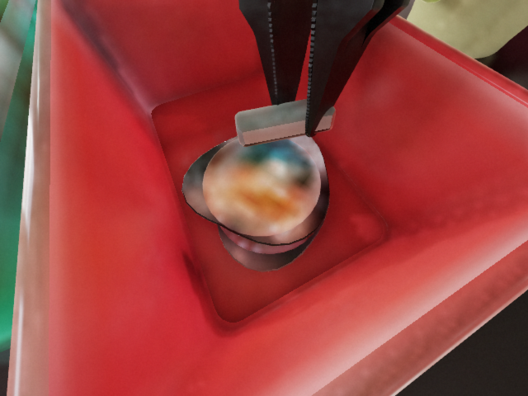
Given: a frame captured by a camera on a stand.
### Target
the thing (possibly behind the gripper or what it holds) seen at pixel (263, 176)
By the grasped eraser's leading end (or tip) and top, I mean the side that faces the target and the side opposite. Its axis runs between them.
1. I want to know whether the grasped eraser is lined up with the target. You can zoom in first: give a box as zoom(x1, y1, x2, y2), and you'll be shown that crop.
zoom(200, 90, 390, 280)
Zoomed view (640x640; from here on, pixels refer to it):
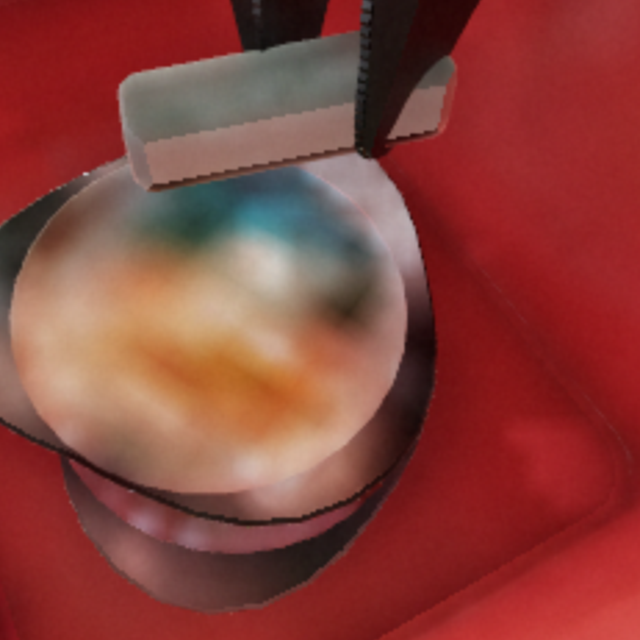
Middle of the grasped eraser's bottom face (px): [282, 142]
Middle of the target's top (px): [214, 292]
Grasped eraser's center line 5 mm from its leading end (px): [281, 102]
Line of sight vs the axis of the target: 32°
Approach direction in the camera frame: [0.01, 0.42, 0.91]
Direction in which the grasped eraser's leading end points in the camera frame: [0.11, 0.60, 0.79]
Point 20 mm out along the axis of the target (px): [211, 189]
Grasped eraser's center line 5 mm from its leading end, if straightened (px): [286, 108]
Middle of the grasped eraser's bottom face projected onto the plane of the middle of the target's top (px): [273, 221]

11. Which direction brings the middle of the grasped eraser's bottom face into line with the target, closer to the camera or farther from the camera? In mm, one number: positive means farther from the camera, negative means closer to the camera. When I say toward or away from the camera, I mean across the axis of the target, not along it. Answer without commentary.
-12.1

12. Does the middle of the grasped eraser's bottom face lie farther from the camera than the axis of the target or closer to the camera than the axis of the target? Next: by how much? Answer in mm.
Farther, 12.1 mm

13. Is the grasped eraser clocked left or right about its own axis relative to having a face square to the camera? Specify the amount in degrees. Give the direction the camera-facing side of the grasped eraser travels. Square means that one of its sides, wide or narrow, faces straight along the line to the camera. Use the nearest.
Right, 13°

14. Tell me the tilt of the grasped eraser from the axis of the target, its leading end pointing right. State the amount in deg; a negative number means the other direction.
6

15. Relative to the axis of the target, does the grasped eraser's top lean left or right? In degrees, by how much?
Left, 6°

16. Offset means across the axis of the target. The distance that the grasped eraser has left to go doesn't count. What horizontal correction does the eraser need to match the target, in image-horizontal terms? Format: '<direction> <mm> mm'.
left 7.5 mm

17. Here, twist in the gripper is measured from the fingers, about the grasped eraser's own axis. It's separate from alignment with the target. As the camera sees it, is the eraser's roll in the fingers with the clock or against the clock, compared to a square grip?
with the clock

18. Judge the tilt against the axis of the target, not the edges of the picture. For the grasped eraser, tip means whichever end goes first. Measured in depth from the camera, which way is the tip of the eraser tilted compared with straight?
Toward the camera
